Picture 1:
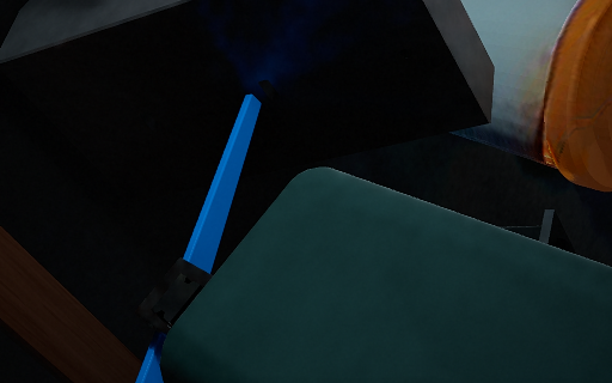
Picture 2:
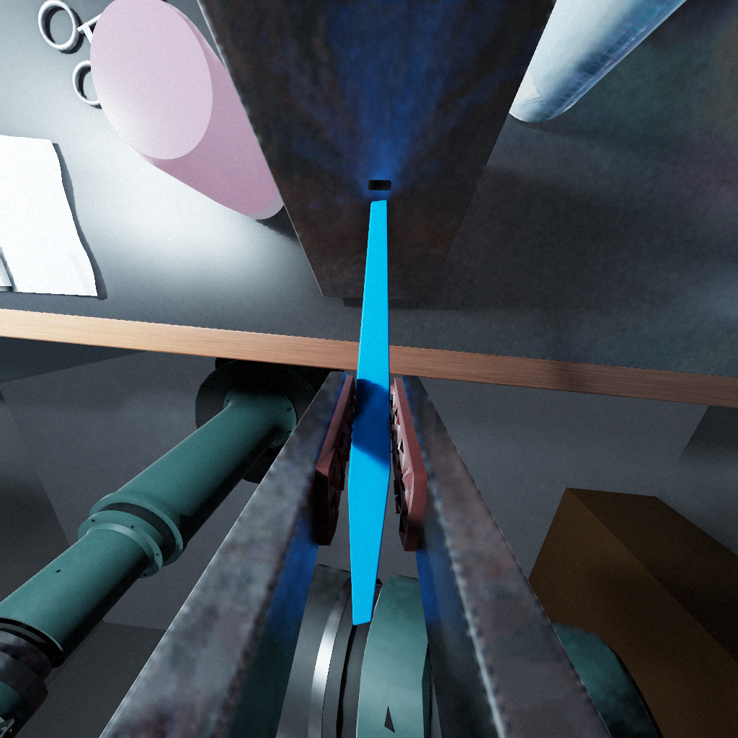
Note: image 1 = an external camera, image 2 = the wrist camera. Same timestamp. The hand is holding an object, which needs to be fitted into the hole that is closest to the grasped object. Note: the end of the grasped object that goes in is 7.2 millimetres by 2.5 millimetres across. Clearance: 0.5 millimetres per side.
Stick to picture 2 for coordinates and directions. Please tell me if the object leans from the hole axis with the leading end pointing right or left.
left
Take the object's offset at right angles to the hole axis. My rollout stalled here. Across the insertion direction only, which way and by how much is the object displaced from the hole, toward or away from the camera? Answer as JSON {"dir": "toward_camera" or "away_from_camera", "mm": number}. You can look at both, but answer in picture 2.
{"dir": "away_from_camera", "mm": 5.0}
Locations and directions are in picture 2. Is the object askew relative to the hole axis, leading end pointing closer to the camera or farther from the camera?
closer
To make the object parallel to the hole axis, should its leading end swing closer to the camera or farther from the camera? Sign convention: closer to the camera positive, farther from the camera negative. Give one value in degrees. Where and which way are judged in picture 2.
-5
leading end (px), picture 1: (254, 97)
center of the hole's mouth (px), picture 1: (269, 90)
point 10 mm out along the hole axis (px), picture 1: (262, 114)
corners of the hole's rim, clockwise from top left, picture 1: (257, 81), (267, 79), (281, 97), (271, 100)
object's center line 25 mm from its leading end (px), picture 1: (231, 164)
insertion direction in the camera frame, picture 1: [0.16, -0.78, 0.61]
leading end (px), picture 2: (379, 202)
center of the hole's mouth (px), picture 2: (379, 185)
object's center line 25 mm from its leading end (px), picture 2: (377, 263)
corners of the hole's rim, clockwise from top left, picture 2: (367, 179), (391, 180), (390, 190), (367, 190)
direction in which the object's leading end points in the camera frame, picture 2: [0.04, -0.99, 0.13]
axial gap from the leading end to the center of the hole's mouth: 1.6 mm
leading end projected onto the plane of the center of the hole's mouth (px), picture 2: (379, 198)
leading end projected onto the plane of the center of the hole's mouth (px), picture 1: (255, 94)
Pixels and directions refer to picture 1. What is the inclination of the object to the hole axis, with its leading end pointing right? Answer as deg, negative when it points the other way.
+3
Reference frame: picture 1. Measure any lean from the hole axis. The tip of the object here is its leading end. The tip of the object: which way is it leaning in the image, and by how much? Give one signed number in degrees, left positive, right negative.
-3°
